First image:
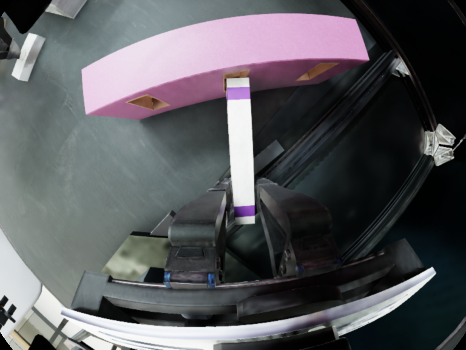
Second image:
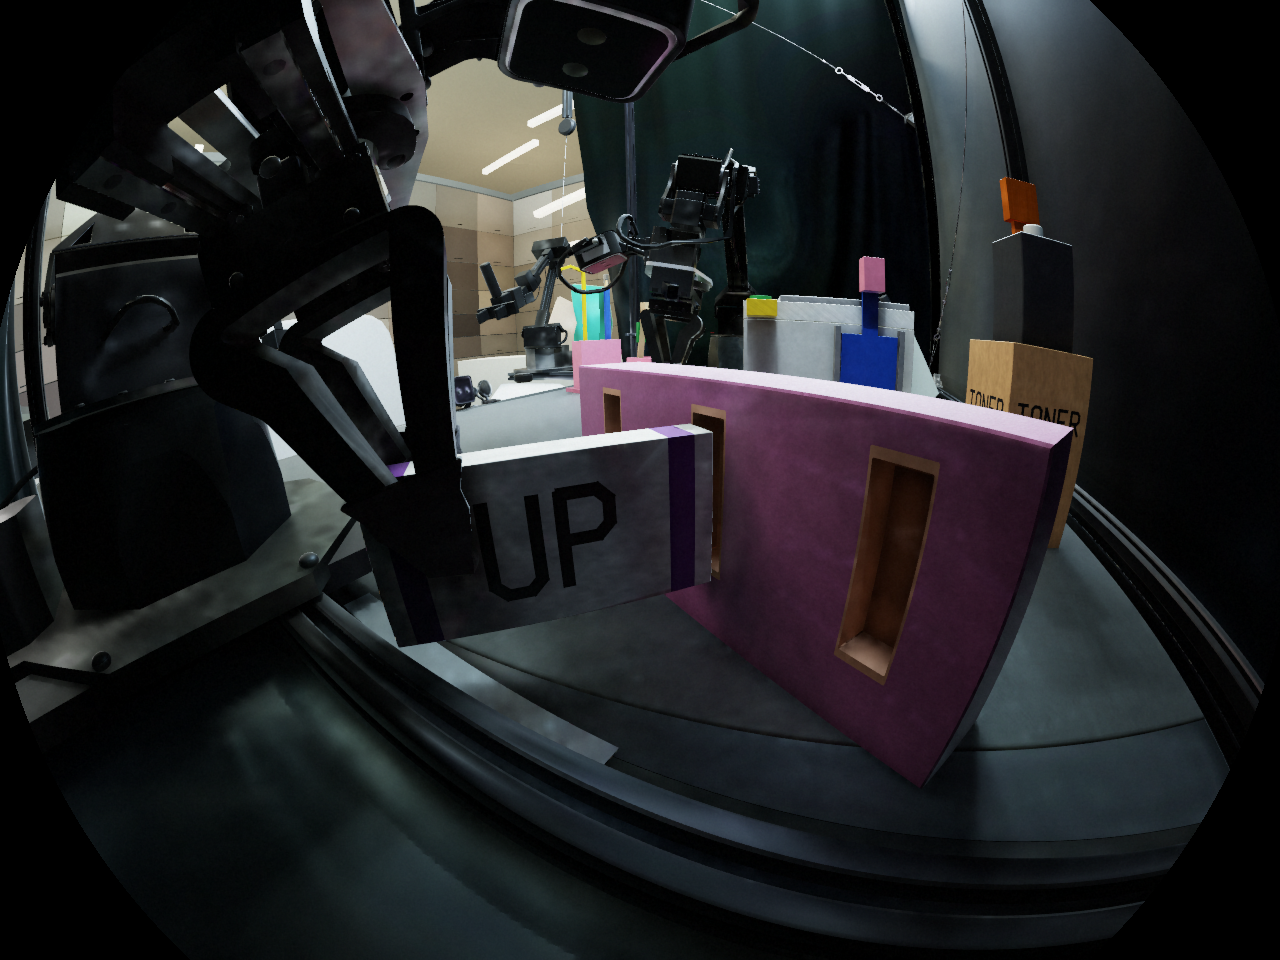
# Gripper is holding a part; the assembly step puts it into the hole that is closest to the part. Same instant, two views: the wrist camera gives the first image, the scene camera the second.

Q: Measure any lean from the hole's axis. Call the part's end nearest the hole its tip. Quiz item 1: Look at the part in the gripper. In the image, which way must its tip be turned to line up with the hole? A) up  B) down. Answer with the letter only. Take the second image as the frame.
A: A
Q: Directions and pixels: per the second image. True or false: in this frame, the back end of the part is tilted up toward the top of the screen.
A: True
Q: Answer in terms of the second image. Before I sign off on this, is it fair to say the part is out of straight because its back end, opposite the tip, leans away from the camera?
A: Yes
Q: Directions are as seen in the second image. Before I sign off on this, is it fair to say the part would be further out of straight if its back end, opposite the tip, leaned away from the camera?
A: Yes
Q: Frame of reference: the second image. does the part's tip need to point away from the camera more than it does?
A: yes
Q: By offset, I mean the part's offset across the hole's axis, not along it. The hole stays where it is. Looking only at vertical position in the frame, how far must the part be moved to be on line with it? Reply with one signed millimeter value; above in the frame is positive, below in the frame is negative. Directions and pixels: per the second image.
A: +2.7 mm
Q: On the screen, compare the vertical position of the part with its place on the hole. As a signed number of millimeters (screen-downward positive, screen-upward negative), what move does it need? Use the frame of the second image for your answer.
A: -2.7 mm
